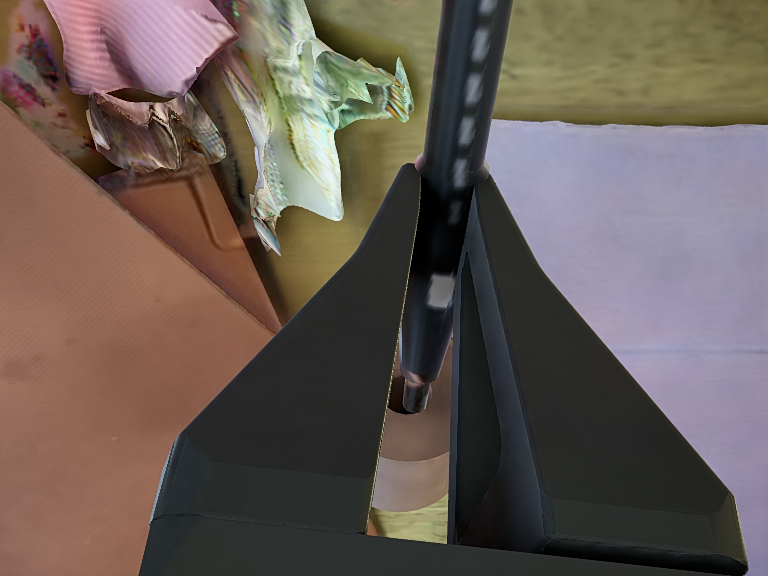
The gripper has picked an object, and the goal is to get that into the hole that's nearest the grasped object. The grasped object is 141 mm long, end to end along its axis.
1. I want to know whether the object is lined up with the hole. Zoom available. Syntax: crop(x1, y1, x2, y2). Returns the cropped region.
crop(320, 310, 550, 540)
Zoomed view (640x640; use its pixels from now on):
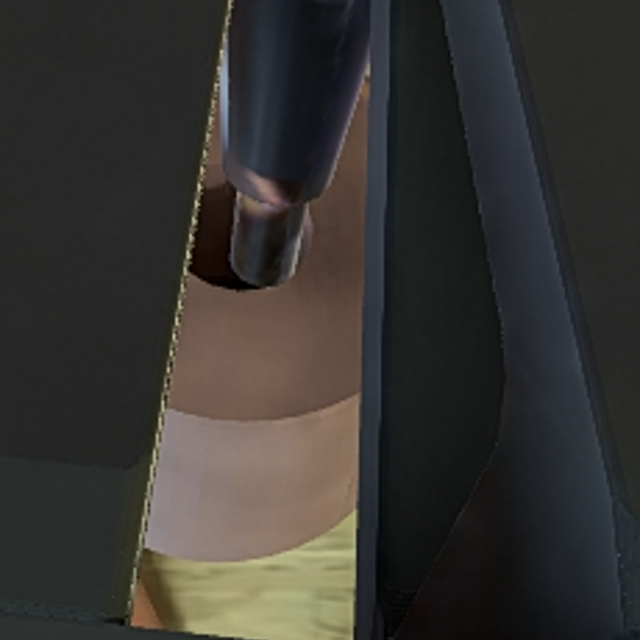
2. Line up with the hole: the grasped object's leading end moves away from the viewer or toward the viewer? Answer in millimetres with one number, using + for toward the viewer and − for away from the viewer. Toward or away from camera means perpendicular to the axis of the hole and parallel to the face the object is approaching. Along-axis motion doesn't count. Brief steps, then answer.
Leading end at [262, 261], hole at [237, 225]
Gap along the axis ≈ 4.9 mm
Pushed straight in, it lands at [257, 290]
Its miss has a component of 61.1 px toward the viewer
Scale that way ≈ 10.06 px/mm
Offset = 61.1 / 10.06 = 6.1 mm
Answer: -6.1
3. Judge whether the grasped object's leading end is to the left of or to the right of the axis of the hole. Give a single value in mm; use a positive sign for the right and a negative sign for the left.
2.7
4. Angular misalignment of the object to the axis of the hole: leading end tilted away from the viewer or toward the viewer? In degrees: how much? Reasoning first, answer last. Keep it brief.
If it were straight, the object would be seen about 30° from end-on
It's seen about 41° from end-on
Its back end leans 41 - 30 = 11° away from the viewer, so its leading end points toward the viewer
Answer: Toward, 11 deg
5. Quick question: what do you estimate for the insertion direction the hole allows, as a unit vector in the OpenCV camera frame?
[-0.06, 0.63, 0.77]
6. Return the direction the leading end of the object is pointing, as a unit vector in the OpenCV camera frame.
[-0.07, 0.76, 0.65]
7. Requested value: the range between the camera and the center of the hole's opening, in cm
17.5 cm
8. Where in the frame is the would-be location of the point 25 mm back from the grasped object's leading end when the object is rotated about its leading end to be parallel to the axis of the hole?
[293, 90]
